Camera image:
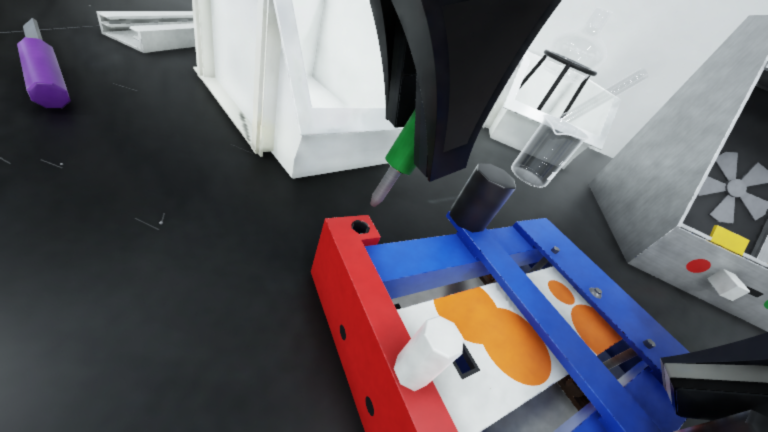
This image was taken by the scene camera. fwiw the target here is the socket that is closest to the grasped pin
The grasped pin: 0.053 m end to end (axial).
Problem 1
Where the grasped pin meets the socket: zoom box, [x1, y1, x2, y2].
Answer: [320, 130, 440, 250]
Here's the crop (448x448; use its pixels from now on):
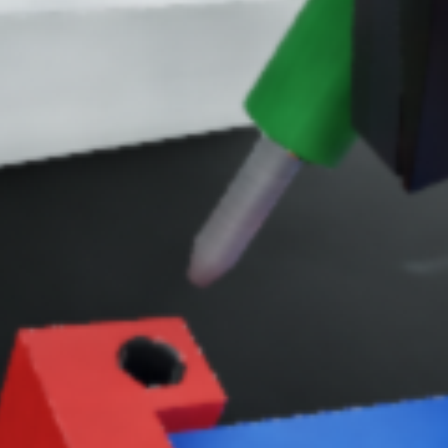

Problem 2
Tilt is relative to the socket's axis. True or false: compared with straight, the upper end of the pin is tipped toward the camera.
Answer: False

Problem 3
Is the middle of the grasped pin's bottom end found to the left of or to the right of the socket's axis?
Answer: Right

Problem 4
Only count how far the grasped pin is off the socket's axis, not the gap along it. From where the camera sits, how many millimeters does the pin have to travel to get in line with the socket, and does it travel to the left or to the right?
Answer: 1.6 mm, to the left

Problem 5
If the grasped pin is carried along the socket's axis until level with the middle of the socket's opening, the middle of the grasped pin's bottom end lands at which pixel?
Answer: (178, 325)

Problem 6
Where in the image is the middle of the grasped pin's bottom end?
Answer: (196, 280)

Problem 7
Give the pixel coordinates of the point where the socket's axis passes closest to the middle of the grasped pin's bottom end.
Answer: (169, 315)

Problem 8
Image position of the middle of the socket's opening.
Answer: (152, 361)

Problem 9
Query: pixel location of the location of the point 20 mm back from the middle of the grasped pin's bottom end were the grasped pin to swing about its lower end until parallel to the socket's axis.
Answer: (244, 159)

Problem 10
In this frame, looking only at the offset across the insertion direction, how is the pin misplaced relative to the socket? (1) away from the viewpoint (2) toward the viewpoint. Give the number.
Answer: 1

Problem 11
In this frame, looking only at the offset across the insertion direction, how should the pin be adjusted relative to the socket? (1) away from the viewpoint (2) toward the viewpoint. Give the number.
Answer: 2

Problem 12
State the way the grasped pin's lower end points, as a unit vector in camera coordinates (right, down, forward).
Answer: [-0.51, 0.73, 0.45]

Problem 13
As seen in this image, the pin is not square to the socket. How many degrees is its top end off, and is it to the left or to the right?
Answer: 11 degrees, to the right

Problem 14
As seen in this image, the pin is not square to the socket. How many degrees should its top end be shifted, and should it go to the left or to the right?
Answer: 11 degrees, to the left

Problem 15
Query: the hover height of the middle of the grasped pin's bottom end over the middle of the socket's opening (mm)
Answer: 8.4 mm
